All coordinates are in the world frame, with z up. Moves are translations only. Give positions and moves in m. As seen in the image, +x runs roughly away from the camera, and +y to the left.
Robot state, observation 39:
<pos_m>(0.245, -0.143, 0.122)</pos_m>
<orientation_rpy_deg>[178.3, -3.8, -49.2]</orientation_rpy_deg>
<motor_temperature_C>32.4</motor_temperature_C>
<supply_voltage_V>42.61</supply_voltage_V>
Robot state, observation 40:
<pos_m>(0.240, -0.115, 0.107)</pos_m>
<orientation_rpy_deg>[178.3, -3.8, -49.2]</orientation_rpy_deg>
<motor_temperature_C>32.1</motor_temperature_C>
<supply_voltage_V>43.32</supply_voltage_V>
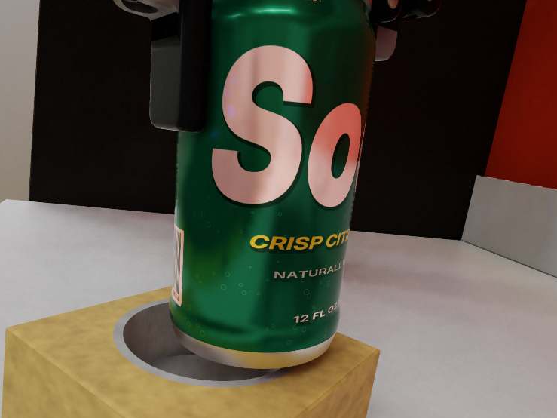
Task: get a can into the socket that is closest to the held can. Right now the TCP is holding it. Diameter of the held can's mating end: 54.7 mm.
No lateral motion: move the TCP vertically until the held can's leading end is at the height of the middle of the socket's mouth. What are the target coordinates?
(0.240, -0.115, 0.103)
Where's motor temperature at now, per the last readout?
32.1 C
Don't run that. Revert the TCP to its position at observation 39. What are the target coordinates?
(0.245, -0.143, 0.122)
